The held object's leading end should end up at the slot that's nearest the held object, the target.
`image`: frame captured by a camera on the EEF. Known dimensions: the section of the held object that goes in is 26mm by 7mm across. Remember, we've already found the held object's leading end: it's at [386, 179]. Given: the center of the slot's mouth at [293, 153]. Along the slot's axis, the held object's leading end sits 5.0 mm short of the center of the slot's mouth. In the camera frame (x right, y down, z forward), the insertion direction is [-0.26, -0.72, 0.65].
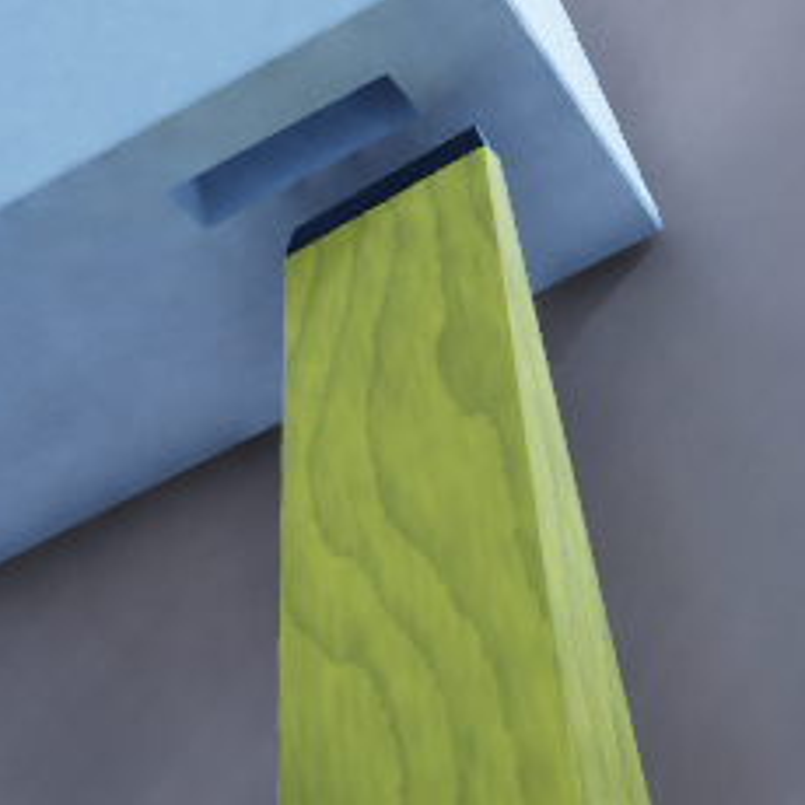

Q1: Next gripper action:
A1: Swing the held object's back end 8° to the right and 9° further from the camera, pivoting on its leading end. Turn it 7° clockwise, as seen from its back end. Move the held object 8.8 mm to the left and 2.6 mm nearer to the camera. Then slide it straight in.
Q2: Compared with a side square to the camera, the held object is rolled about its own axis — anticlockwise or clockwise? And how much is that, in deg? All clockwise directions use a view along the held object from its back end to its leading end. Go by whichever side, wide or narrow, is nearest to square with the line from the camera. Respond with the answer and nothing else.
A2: Anticlockwise, 30°
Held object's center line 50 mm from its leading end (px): [432, 583]
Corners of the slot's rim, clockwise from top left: [164, 192], [387, 72], [422, 115], [206, 230]
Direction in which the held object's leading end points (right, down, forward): [-0.10, -0.64, 0.76]
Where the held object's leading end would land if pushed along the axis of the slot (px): [375, 145]
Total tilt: 12°
